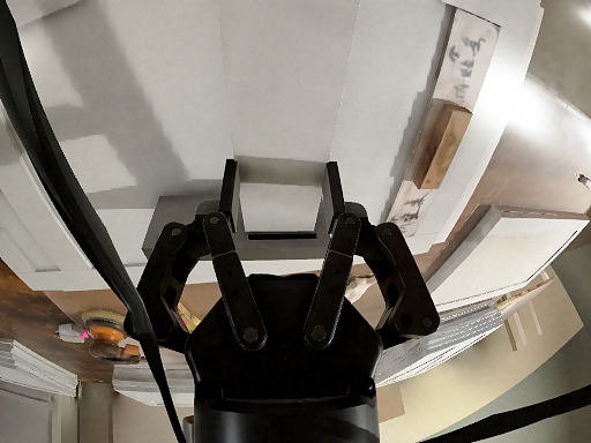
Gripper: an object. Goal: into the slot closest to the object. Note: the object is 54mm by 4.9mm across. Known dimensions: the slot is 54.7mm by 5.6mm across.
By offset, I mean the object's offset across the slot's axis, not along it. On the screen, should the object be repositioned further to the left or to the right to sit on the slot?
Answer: It should be repositioned further to the right.
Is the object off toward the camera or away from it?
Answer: away
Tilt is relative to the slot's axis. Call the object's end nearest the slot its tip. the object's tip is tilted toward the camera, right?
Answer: no
